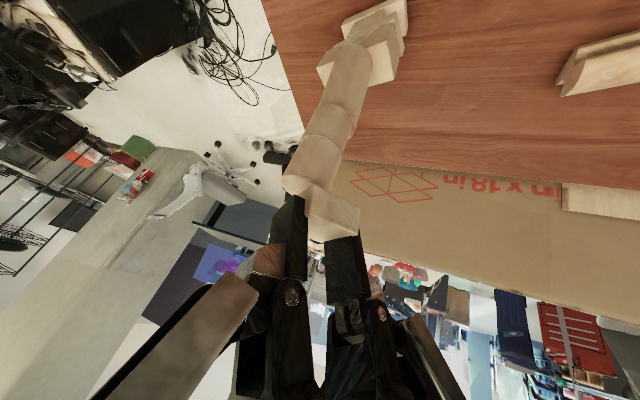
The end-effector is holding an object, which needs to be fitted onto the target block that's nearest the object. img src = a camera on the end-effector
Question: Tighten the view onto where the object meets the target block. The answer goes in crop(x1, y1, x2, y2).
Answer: crop(250, 120, 400, 270)
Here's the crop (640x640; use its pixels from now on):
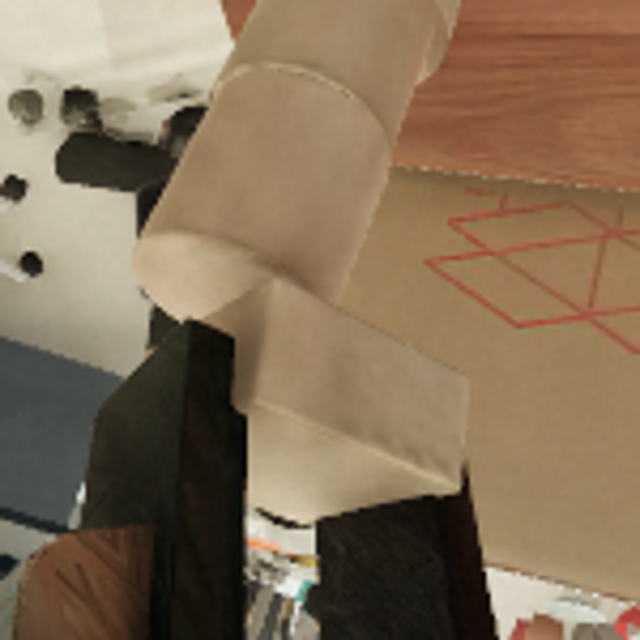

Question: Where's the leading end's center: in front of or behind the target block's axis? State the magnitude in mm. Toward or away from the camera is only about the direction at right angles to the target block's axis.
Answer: in front, 8 mm

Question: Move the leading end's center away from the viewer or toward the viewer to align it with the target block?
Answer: away

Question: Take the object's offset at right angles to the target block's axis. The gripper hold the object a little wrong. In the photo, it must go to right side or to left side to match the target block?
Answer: Left side

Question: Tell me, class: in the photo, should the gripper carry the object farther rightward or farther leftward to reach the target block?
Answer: It should carry it farther leftward.
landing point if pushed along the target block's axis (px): (321, 309)
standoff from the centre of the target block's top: 8 mm
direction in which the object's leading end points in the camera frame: [0.16, -0.87, 0.46]
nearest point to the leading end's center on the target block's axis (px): (205, 350)
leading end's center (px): (302, 361)
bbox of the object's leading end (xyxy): [144, 268, 473, 427]
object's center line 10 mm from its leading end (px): (288, 436)

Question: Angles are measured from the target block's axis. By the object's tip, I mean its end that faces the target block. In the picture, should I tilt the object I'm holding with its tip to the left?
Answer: No

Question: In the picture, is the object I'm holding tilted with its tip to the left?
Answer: Yes
